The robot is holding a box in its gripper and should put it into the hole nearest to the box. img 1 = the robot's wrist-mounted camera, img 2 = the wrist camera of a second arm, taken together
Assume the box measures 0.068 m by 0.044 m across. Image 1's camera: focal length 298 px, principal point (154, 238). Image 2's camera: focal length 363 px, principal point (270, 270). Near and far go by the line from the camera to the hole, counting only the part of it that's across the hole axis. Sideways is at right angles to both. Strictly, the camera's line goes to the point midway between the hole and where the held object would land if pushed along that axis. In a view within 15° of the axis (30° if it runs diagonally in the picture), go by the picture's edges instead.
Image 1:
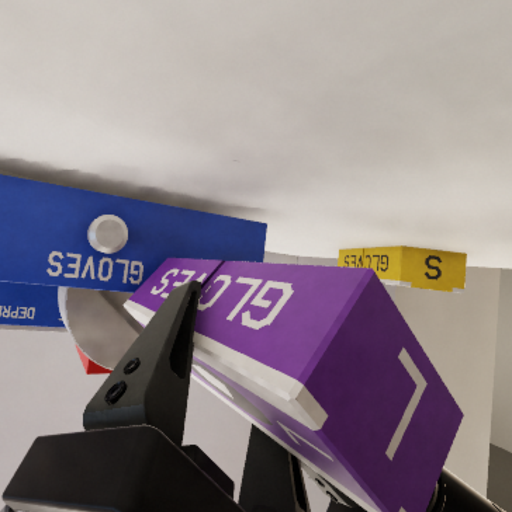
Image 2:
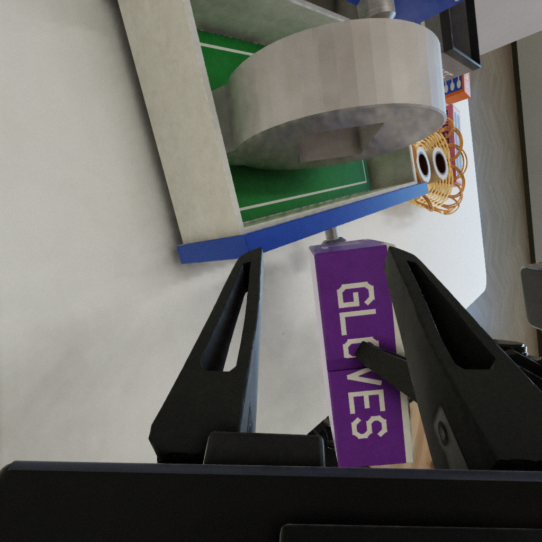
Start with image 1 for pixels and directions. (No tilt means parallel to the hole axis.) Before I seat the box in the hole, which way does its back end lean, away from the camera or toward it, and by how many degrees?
Toward the camera, by 2.9 degrees.
